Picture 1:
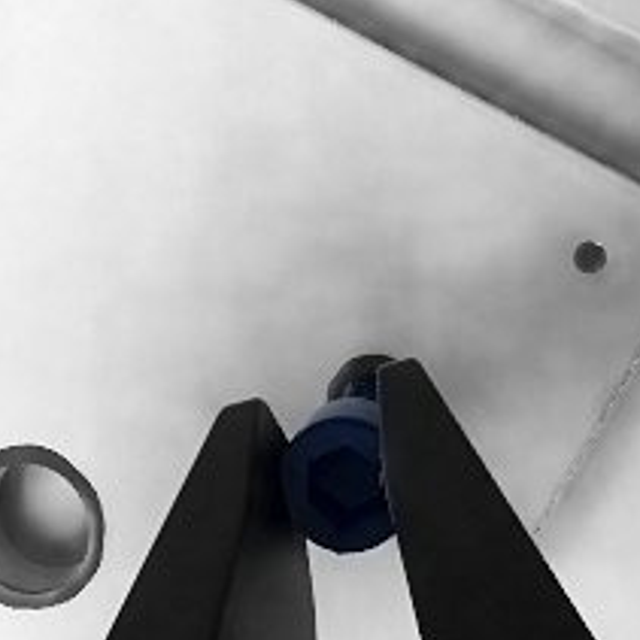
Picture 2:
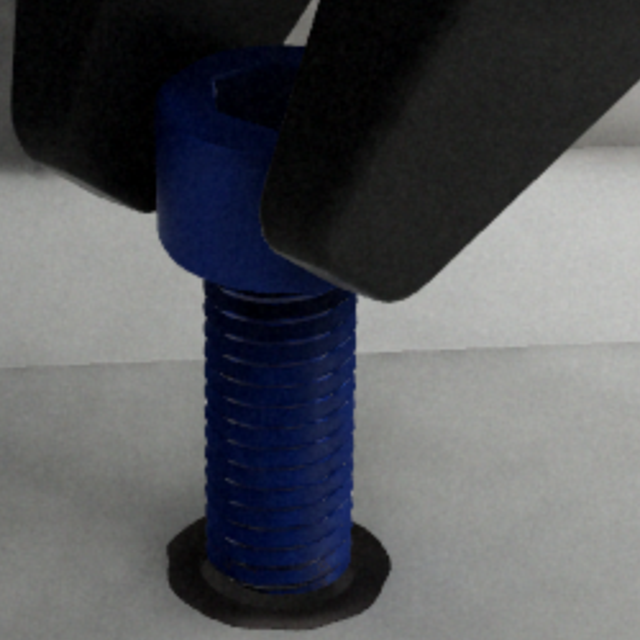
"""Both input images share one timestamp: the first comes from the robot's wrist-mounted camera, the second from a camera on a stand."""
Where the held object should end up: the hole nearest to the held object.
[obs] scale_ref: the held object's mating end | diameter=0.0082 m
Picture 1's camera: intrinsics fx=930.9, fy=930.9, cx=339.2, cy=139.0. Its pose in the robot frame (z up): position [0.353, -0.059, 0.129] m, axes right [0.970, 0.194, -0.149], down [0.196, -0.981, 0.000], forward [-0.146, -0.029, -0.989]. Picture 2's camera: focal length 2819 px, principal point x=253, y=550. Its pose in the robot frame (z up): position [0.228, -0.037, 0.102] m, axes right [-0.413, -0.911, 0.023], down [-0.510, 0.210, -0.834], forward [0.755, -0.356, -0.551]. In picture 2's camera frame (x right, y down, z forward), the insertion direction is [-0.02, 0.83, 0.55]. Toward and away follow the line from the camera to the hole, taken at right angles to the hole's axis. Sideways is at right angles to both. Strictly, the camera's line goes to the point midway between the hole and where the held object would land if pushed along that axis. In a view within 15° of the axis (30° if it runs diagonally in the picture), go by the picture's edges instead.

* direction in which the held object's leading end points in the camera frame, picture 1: [0.15, 0.03, 0.99]
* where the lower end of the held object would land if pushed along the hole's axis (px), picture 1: x=378, y=408
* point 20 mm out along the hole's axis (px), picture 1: x=355, y=462
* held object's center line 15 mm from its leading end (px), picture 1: x=362, y=444
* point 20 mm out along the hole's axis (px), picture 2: x=288, y=244
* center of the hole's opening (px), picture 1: x=376, y=406
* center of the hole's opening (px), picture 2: x=278, y=563
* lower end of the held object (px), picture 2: x=278, y=556
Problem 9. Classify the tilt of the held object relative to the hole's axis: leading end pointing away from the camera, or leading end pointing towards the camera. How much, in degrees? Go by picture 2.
1° away
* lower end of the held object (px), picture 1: x=378, y=409
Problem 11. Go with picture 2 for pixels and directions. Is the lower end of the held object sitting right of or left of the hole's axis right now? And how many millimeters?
0 mm
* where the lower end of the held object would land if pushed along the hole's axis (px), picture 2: x=278, y=560
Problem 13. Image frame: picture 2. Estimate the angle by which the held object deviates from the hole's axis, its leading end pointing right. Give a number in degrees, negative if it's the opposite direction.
1
